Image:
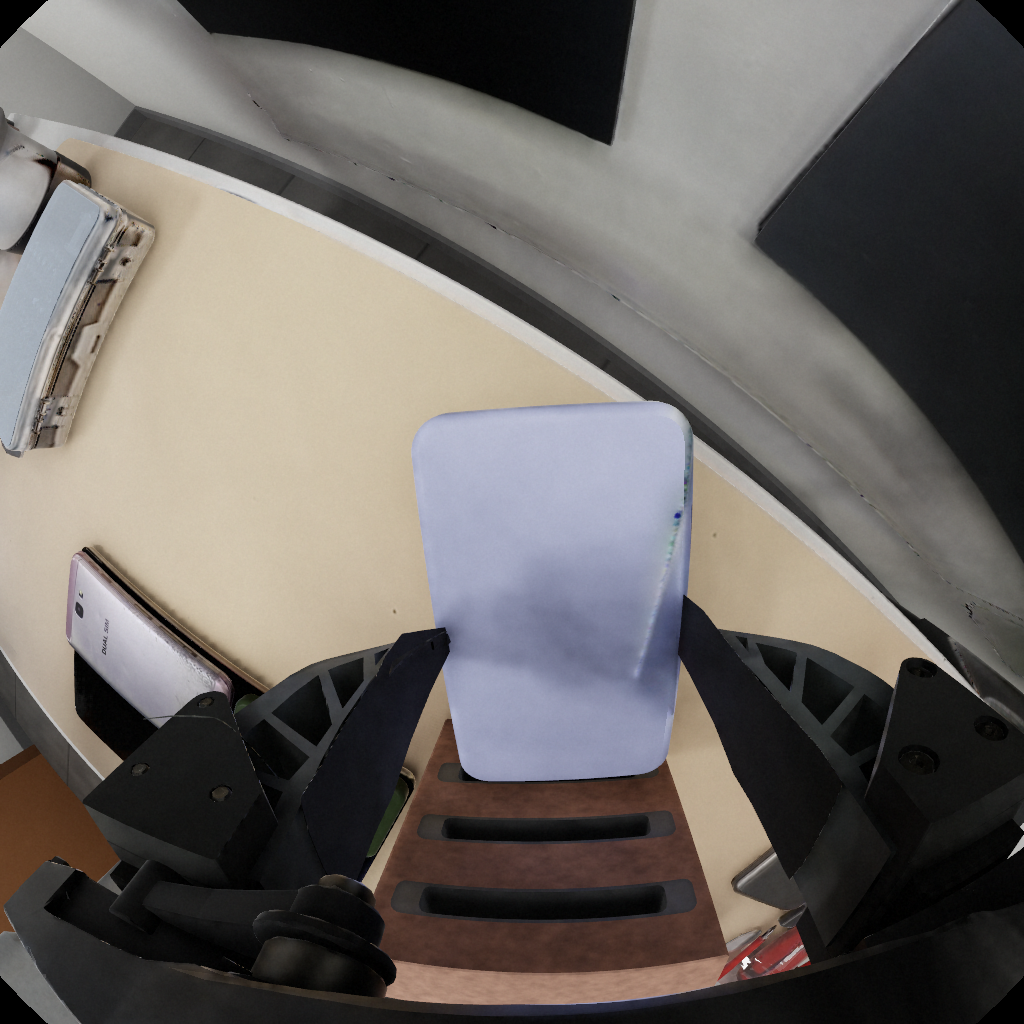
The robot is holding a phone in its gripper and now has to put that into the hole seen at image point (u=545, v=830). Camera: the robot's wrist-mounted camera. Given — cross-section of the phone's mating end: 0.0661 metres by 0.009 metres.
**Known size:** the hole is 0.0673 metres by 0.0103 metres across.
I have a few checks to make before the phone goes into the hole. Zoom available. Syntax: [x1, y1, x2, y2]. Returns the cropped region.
[230, 380, 830, 980]
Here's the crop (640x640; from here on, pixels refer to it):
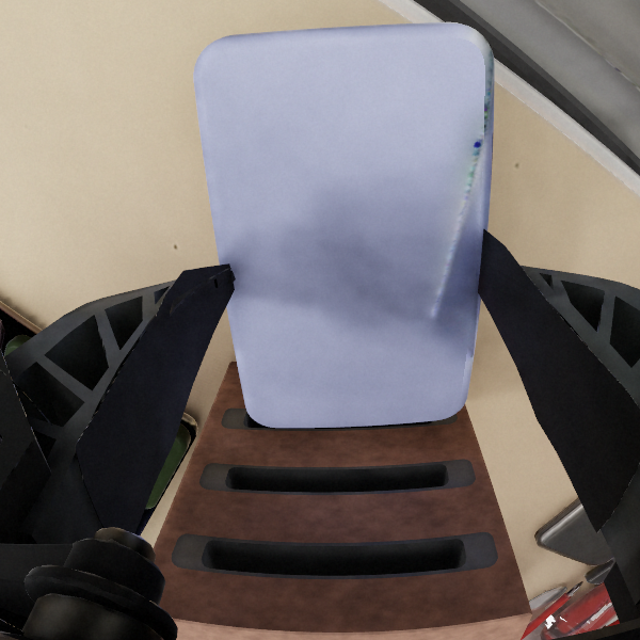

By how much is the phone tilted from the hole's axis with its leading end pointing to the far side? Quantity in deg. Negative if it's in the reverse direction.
+9.9

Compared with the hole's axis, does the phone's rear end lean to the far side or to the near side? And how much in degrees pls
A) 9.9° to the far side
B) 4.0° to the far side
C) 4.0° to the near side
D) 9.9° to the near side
D

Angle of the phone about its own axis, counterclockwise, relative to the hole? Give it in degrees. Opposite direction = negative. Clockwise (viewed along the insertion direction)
+1.0

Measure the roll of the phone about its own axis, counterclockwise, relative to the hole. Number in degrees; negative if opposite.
+1.0

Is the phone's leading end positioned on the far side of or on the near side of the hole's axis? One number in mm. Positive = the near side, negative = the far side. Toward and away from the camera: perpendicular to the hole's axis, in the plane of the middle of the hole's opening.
-12.5

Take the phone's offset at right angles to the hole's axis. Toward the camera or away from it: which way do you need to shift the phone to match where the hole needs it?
Toward

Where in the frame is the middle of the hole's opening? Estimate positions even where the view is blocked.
[336, 480]

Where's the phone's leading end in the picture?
[356, 419]

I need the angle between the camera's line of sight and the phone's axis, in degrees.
41.9°

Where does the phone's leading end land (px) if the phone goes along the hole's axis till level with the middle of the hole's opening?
[357, 453]

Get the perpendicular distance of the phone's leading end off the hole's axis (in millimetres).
14.1 mm
